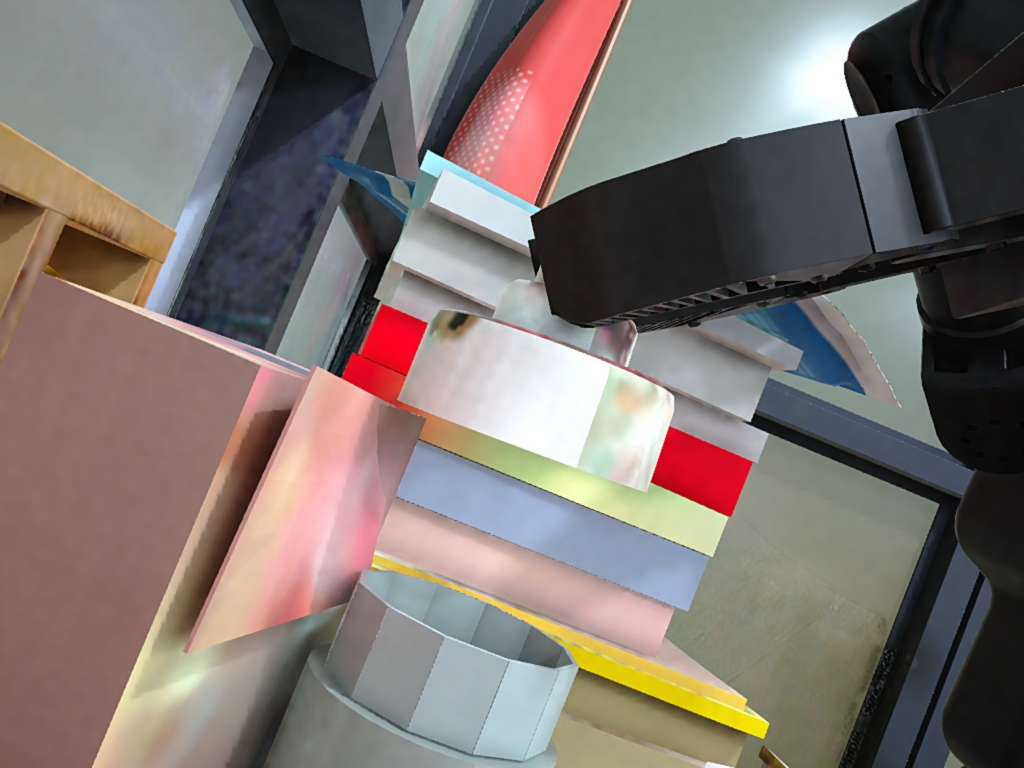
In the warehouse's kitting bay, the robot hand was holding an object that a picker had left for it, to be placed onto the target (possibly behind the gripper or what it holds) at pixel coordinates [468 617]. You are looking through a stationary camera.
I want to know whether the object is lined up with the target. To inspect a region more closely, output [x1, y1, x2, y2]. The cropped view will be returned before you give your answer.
[160, 70, 770, 680]
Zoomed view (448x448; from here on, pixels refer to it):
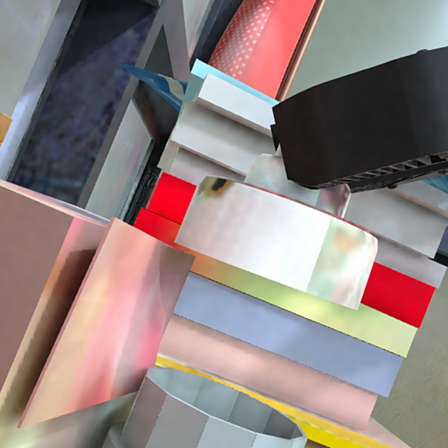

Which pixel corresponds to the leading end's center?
[265, 275]

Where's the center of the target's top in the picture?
[226, 401]

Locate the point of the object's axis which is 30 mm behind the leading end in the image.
[298, 187]

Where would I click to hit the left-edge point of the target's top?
[147, 368]

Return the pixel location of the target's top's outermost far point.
[231, 387]

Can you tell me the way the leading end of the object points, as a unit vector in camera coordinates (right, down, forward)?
[-0.35, 0.94, -0.04]

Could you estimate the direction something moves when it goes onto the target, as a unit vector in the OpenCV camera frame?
[-0.38, 0.92, -0.04]

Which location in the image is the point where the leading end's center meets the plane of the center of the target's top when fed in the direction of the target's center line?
[215, 397]

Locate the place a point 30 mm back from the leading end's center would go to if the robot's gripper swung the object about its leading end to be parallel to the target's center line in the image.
[301, 188]

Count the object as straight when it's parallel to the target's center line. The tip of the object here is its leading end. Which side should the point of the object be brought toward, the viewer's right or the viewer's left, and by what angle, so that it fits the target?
The viewer's left, 2°

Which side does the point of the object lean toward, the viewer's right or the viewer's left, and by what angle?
The viewer's right, 2°

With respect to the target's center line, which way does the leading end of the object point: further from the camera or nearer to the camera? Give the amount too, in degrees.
0°
